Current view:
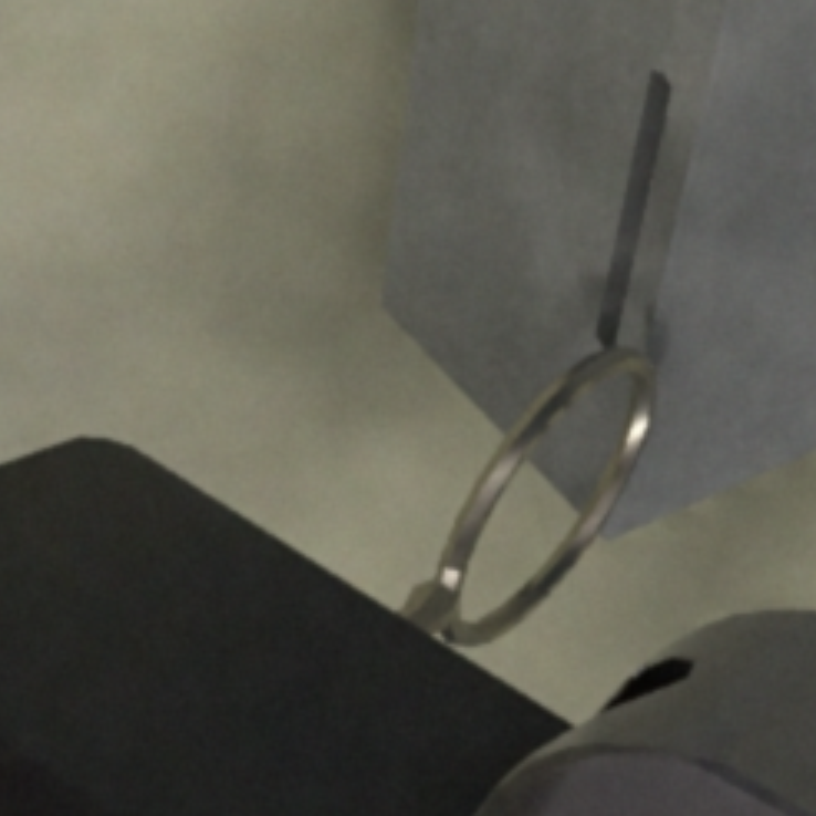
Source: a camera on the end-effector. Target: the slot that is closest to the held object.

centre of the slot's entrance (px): (631, 217)
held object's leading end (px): (630, 456)
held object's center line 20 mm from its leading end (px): (499, 522)
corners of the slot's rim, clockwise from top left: (652, 64), (673, 81), (612, 357), (594, 339)
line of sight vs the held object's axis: 32°
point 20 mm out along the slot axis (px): (415, 287)
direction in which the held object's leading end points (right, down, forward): [0.45, -0.19, 0.87]
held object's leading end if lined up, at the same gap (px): (604, 226)
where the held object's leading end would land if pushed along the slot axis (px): (656, 445)
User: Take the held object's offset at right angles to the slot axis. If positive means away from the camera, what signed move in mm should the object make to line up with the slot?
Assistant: -7.6 mm
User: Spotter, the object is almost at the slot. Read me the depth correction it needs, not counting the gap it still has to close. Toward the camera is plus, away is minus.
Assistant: +7.6 mm
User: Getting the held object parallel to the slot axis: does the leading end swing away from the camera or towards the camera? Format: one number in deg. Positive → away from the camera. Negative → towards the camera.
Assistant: -25
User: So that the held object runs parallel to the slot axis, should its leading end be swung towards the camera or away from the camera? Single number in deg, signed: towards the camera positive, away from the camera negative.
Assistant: +25
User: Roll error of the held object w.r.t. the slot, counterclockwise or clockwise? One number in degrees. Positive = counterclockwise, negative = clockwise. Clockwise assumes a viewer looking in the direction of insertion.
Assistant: +1
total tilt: 25°
